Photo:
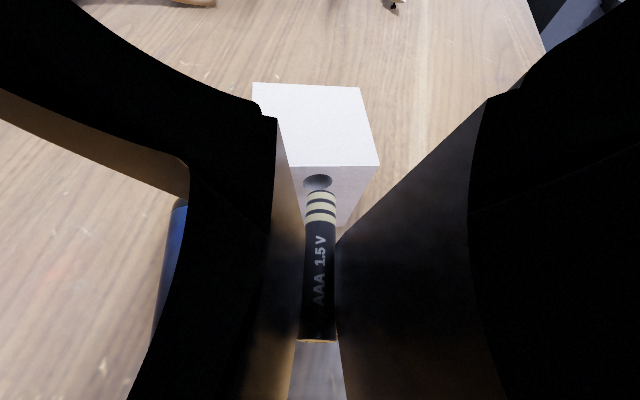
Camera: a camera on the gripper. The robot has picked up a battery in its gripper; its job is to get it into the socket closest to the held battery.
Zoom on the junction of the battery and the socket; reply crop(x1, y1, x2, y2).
crop(200, 130, 390, 320)
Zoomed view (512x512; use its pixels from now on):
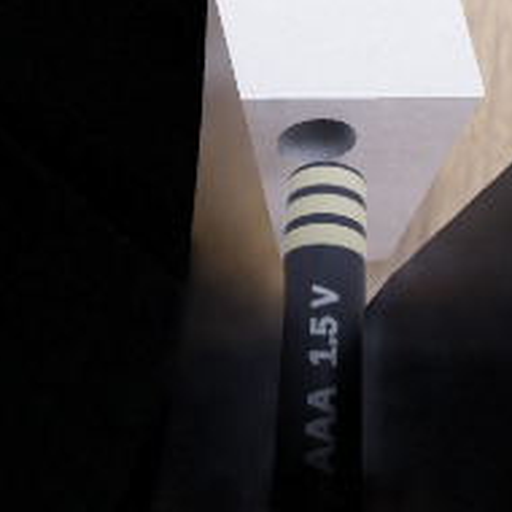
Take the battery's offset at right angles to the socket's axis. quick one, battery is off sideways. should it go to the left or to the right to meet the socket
to the left
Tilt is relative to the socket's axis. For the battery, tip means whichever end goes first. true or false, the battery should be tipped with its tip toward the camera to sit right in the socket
true
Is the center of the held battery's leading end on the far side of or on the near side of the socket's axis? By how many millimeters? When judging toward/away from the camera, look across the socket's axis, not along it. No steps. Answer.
near side, 3 mm
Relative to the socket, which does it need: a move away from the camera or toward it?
away
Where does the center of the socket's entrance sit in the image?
[316, 141]
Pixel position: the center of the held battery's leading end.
[326, 176]
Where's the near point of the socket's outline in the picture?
[313, 119]
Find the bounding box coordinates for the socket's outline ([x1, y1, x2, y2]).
[276, 118, 357, 162]
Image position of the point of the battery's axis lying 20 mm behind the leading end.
[322, 321]
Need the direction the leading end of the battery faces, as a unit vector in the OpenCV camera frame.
[0.03, -0.83, 0.56]
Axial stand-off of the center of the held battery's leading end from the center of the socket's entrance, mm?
7 mm
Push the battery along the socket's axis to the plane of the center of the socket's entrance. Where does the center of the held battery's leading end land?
[320, 128]
